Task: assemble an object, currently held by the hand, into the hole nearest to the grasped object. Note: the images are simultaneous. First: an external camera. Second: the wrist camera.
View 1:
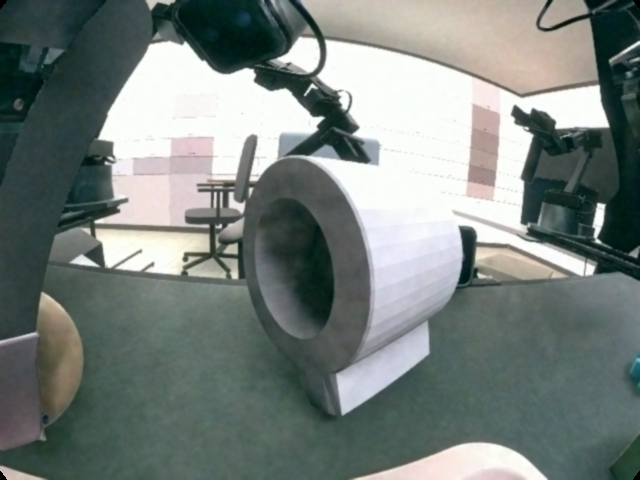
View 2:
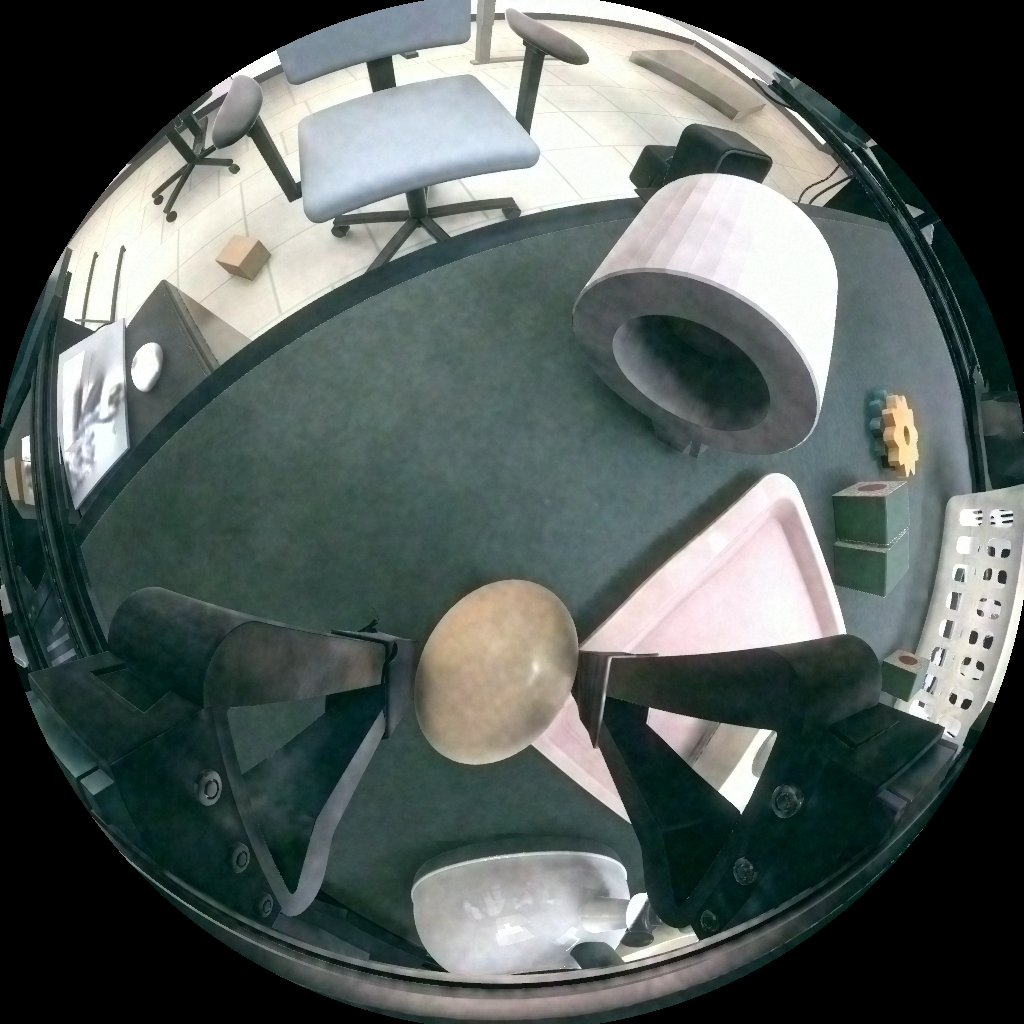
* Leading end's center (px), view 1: (77, 335)
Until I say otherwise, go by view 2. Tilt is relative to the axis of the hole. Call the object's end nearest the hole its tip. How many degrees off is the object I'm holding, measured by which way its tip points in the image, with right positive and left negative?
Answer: -3°
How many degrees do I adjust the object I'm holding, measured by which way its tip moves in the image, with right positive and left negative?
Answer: 3°
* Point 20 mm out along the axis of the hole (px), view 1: (223, 280)
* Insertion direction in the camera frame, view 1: [0.77, -0.09, 0.62]
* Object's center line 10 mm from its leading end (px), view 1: (48, 345)
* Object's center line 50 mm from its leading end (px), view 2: (465, 725)
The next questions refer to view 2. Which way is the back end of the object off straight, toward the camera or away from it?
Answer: Away from the camera, by 9°.
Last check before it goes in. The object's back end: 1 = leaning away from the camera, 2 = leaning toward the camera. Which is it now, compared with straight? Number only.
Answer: 1
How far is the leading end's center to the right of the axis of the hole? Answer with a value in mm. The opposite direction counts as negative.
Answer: -7.1
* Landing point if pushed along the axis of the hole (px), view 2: (657, 382)
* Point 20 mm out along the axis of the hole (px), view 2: (657, 443)
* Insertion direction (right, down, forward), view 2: [0.51, -0.86, 0.01]
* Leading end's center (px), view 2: (541, 588)
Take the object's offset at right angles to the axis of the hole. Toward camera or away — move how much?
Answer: 9.1 mm toward the camera.
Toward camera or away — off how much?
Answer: 9.1 mm away from the camera.
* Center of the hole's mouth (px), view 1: (286, 269)
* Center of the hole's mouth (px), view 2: (688, 379)
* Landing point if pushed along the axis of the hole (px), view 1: (278, 296)
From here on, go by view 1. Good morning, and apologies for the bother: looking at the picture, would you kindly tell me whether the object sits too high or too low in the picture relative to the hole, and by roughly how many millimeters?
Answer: Too low, by 7.9 mm
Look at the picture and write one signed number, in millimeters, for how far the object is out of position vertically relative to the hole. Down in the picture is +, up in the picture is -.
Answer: +7.9 mm
